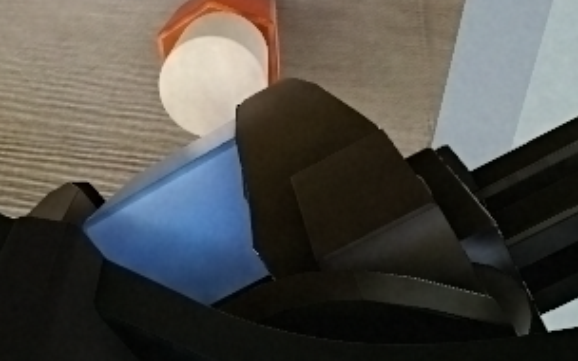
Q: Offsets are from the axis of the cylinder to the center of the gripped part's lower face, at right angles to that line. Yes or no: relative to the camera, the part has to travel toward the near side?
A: Yes
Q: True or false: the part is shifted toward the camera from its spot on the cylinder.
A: False
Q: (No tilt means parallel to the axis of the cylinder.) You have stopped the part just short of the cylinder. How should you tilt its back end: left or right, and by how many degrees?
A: Right, 5°
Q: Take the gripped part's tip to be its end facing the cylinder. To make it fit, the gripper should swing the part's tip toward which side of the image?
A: Left
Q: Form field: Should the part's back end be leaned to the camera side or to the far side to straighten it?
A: The back end should be leaned 14° to the far side.
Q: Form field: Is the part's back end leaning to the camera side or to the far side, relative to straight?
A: The back end leans 14° to the camera side.
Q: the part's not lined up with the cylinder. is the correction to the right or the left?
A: to the left
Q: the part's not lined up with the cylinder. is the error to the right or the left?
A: to the right
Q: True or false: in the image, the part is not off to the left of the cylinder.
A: True
